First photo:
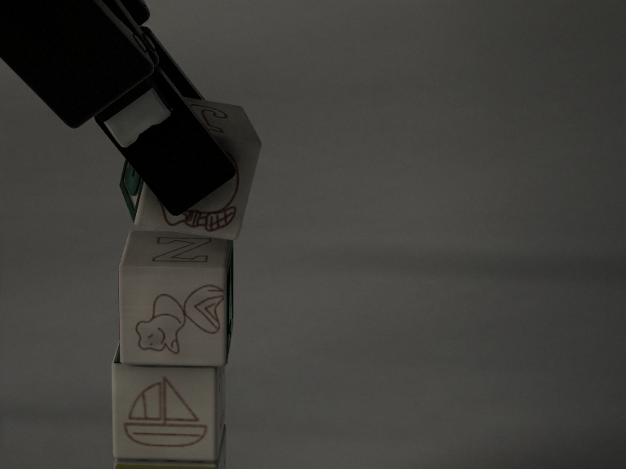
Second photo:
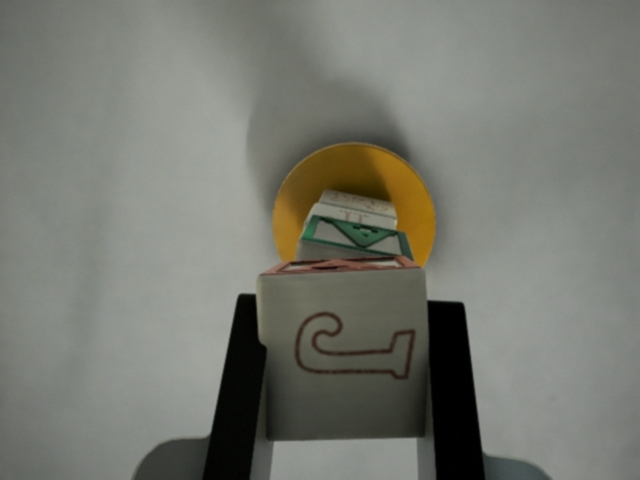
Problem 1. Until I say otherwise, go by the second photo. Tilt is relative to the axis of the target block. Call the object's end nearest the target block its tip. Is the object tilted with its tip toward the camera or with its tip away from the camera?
It's tilted 13° with its tip away from the camera.
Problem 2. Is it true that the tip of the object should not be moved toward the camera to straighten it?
No
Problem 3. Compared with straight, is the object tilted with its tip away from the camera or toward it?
It's tilted with its tip away from the camera.
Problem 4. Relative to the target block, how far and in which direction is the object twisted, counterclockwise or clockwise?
It's twisted 14° counterclockwise.
